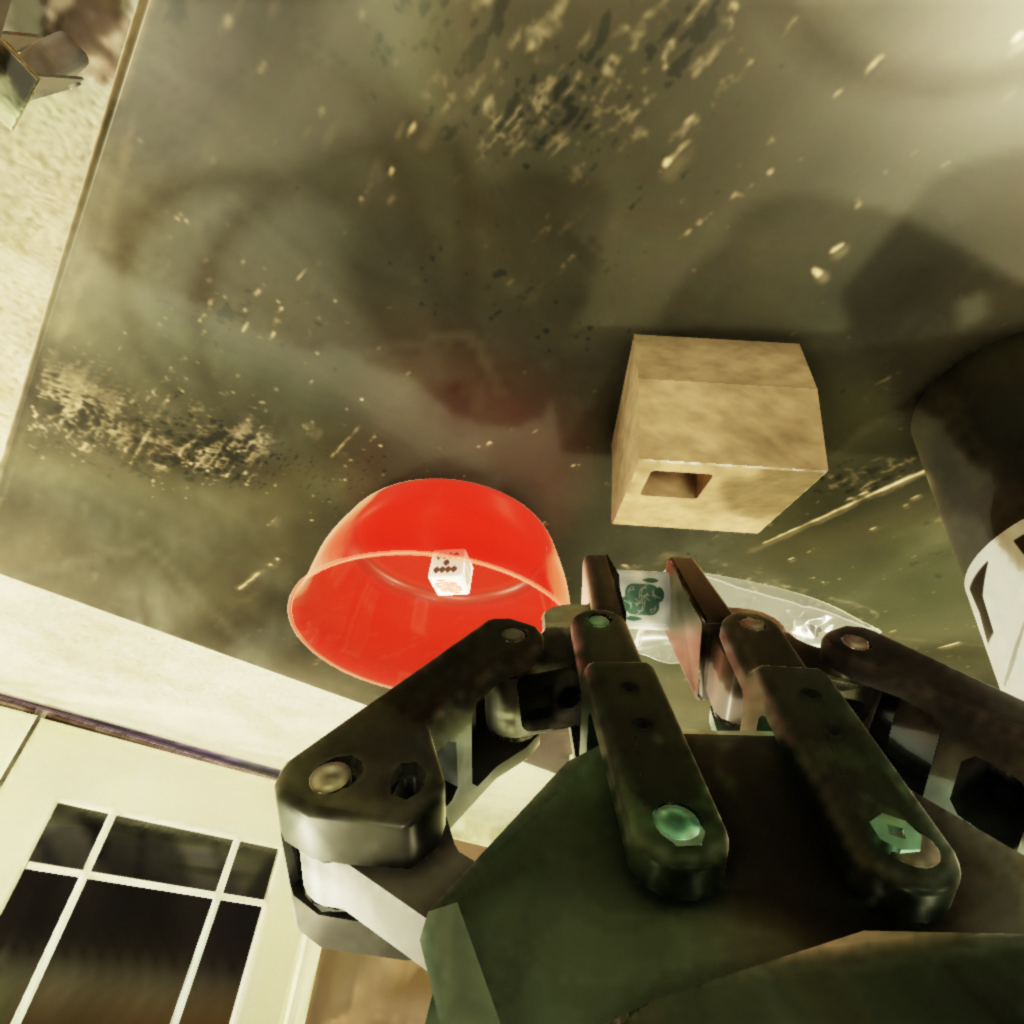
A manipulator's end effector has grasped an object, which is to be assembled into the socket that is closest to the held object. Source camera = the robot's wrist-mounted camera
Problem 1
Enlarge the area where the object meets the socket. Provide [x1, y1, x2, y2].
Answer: [520, 430, 750, 660]
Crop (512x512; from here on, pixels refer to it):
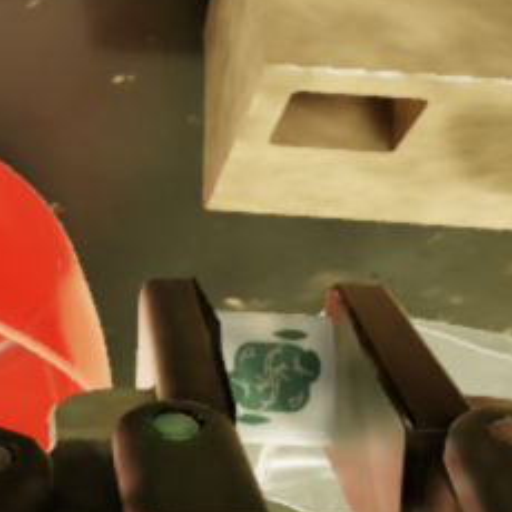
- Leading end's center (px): (259, 318)
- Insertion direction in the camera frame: [0.07, -0.93, 0.37]

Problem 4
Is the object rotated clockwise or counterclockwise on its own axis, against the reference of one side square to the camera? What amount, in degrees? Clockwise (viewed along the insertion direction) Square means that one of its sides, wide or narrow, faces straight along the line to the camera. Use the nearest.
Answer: 11° clockwise
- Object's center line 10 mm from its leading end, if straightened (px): (260, 394)
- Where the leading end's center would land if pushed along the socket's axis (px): (258, 131)

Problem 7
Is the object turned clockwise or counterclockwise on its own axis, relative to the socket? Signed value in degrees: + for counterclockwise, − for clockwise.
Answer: 0

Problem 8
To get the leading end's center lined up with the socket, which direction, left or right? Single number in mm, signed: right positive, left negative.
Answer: 11.3

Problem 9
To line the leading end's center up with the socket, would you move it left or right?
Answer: Right
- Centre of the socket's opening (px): (344, 123)
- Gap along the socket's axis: 26.3 mm
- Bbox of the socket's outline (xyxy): [265, 90, 431, 153]

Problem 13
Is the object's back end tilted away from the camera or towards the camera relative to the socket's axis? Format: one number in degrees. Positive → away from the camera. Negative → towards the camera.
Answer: 11
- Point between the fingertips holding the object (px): (258, 353)
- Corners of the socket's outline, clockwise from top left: (292, 90), (431, 99), (392, 153), (265, 145)
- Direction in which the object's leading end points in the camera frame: [0.05, -0.98, 0.19]
